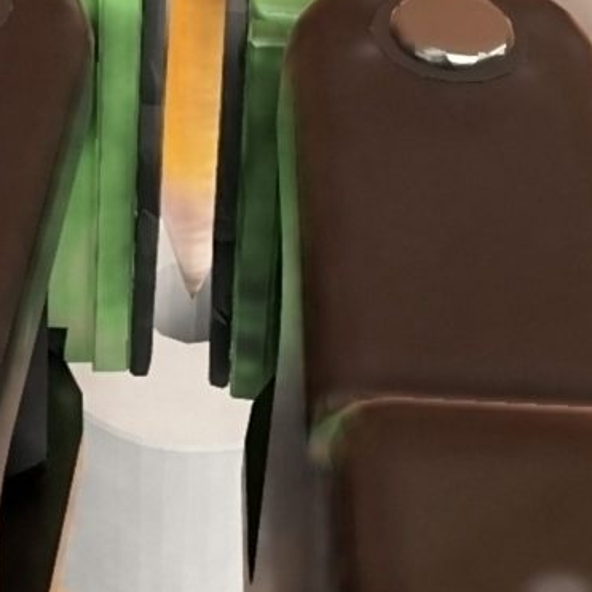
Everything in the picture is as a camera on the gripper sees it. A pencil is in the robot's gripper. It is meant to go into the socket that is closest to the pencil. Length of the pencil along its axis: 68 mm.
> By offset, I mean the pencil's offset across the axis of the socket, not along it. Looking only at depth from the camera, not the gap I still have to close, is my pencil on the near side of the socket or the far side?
It's on the near side.
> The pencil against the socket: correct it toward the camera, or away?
away
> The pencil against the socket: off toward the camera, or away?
toward the camera
